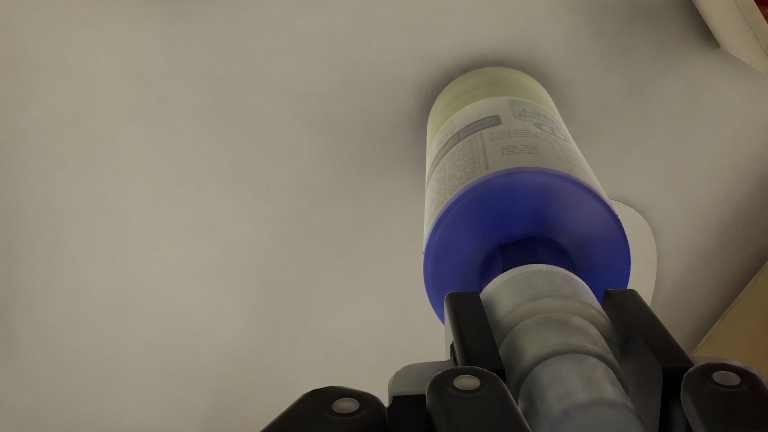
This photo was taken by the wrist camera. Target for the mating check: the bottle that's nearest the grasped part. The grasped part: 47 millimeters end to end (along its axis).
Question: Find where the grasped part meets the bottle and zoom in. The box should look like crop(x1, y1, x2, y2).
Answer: crop(350, 132, 650, 432)
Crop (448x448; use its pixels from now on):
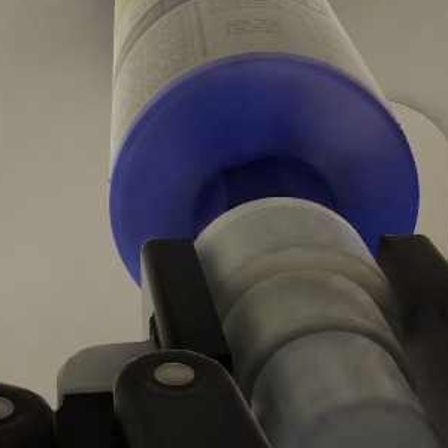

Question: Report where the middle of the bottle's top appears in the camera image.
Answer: [274, 259]

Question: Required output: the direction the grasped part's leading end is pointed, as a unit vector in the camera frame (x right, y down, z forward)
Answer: [-0.01, -0.28, 0.96]

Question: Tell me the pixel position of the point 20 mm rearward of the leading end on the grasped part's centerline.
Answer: [304, 354]

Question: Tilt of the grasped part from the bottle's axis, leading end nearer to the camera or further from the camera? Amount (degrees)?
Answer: Further, 5 degrees

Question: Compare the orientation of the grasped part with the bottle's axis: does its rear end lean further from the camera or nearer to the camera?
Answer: Nearer

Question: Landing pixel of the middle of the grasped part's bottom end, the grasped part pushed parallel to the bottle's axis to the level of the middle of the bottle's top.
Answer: [265, 247]

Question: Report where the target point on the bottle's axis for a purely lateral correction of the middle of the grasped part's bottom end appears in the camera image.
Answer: [284, 302]

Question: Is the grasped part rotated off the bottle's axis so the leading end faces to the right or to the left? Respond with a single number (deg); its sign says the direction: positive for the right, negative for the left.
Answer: -5

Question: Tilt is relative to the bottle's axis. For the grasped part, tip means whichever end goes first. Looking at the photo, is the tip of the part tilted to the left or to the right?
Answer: To the left.

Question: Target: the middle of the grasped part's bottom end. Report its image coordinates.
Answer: [274, 289]

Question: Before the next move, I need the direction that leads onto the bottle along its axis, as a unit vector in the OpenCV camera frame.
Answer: [0.05, -0.37, 0.93]

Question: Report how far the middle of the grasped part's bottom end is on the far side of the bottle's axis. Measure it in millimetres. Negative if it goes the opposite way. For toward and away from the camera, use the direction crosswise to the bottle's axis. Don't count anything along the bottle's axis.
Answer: -2

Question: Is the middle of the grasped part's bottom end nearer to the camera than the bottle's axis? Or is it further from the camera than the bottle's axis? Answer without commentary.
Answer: Nearer
